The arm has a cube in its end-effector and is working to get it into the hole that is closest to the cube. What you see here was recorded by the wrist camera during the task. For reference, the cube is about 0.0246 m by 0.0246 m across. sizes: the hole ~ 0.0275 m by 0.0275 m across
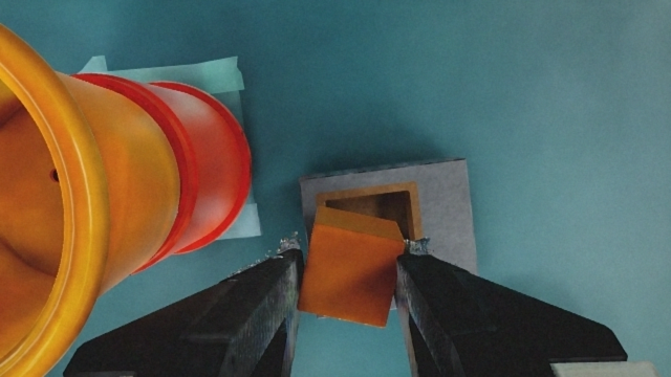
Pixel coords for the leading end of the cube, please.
x=349, y=251

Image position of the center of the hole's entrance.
x=371, y=237

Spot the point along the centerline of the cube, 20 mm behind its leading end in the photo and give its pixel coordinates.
x=350, y=271

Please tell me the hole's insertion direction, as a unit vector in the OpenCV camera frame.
[-0.01, -0.07, 1.00]

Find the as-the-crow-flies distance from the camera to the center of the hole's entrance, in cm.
18.2 cm

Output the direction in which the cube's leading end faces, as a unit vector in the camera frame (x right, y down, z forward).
[0.01, -0.16, 0.99]

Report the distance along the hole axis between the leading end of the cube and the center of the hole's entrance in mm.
Unclear from nearly end-on: about 5 to 24 mm. A side view would help.

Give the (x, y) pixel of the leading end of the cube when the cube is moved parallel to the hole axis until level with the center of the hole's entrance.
x=348, y=246

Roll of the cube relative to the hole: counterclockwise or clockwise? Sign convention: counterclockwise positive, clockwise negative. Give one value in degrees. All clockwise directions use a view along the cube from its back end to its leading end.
-19

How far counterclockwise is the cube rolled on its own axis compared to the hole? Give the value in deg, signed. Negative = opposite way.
-19

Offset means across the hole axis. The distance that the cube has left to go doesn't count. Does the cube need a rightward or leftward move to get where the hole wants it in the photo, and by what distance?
Rightward, 7.6 mm

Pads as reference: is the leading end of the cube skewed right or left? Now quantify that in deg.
Left, 1°

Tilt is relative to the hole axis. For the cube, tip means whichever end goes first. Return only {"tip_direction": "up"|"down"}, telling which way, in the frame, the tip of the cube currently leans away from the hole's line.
{"tip_direction": "up"}

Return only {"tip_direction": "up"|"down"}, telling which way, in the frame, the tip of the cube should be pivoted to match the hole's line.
{"tip_direction": "down"}

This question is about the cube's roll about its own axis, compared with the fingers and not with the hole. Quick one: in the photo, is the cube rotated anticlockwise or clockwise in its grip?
It's rotated clockwise in its grip.

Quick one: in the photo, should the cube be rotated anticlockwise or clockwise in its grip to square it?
It should be rotated anticlockwise in its grip.

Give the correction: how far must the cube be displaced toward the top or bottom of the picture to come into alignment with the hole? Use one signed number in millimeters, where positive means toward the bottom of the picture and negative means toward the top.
-3.0 mm

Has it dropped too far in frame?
Yes
